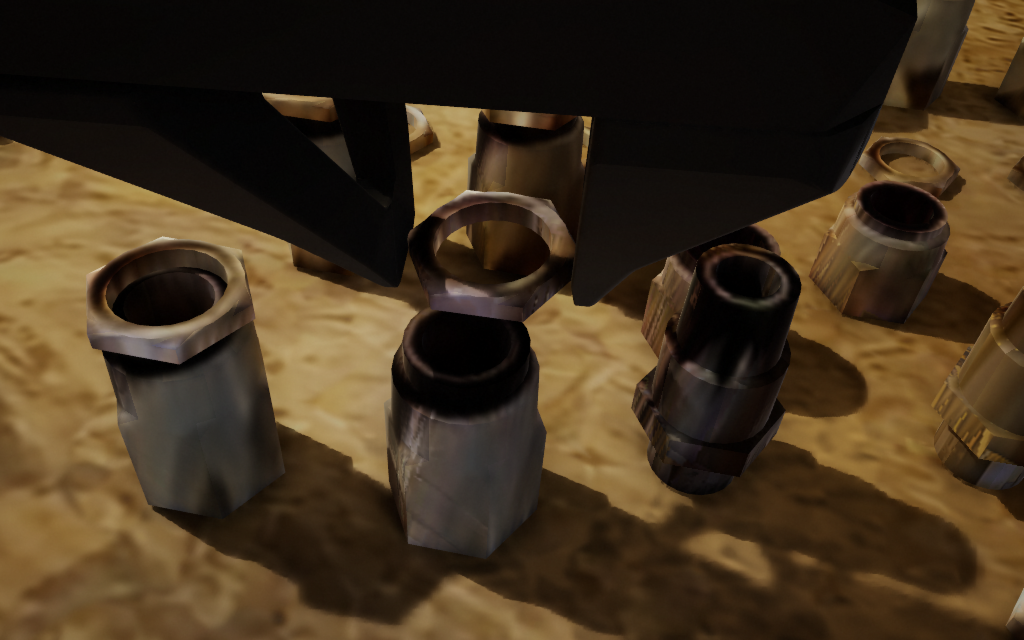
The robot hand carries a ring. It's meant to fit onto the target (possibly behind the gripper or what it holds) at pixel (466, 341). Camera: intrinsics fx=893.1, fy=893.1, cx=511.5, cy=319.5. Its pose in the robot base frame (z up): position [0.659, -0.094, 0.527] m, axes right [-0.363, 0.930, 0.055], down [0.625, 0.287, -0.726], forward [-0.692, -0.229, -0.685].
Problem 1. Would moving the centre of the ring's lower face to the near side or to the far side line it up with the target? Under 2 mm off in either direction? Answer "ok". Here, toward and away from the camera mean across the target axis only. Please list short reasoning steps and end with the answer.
Bottom at x=493, y=259, target at x=466, y=341
Gap along the axis ≈ 10.8 mm
Pushed straight on, it lands at x=490, y=308
Its miss has a component of 34.0 px to the far side
Scale that way ≈ 4.1 px/mm
Offset = 34.0 / 4.1 = 8.3 mm
=> near side
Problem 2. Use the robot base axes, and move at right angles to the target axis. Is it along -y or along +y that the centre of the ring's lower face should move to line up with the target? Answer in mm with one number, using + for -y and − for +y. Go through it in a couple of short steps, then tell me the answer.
Move right ≈ -3.8 mm, along [-0.36, 0.93, 0.00]
Move to the far side ≈ -8.3 mm, along [-0.93, -0.36, 0.00]
y: -3.8 × 0.93 + -8.3 × -0.36 = -0.5 mm
=> 0.5
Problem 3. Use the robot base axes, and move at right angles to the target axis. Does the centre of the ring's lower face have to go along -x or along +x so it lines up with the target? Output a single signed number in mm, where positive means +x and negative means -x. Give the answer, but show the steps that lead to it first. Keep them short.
Move right ≈ -3.8 mm, along [-0.36, 0.93, 0.00]
Move to the far side ≈ -8.3 mm, along [-0.93, -0.36, 0.00]
x: -3.8 × -0.36 + -8.3 × -0.93 = 9.1 mm
=> 9.1
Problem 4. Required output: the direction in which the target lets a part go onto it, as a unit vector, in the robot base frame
[0.00, 0.00, -1.00]
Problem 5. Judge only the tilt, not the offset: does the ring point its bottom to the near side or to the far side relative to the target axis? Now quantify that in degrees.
5° to the far side
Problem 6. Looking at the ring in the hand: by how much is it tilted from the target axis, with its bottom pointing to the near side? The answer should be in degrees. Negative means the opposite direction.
-5
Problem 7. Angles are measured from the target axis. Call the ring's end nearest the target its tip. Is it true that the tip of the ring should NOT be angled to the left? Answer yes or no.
no
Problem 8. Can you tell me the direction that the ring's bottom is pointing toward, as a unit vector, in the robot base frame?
[-0.10, 0.03, -0.99]
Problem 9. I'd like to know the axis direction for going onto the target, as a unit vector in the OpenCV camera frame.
[-0.06, 0.73, 0.69]
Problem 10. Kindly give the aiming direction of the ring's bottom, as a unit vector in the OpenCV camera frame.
[0.01, 0.67, 0.74]
